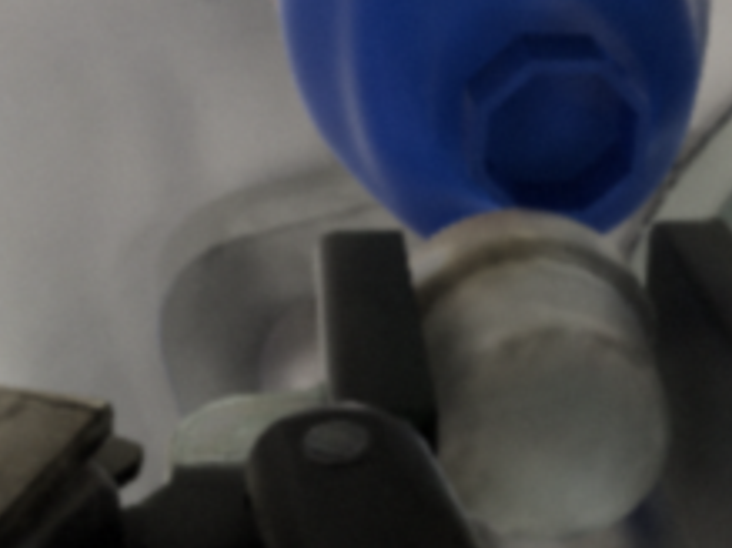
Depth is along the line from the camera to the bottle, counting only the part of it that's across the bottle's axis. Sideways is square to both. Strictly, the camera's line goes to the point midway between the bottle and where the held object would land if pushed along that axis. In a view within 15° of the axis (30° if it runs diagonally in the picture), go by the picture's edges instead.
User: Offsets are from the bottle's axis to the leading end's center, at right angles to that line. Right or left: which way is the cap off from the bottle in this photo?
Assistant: It's off to the left.

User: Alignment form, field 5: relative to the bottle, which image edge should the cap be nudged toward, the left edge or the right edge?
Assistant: Right edge

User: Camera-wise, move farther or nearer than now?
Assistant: Nearer

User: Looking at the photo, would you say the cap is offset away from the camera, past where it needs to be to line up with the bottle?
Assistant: Yes

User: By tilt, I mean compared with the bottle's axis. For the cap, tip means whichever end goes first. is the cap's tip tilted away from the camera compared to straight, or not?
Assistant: yes

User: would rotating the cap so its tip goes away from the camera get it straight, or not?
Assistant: no

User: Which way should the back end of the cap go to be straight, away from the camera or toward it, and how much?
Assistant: Away from the camera, 8 degrees.
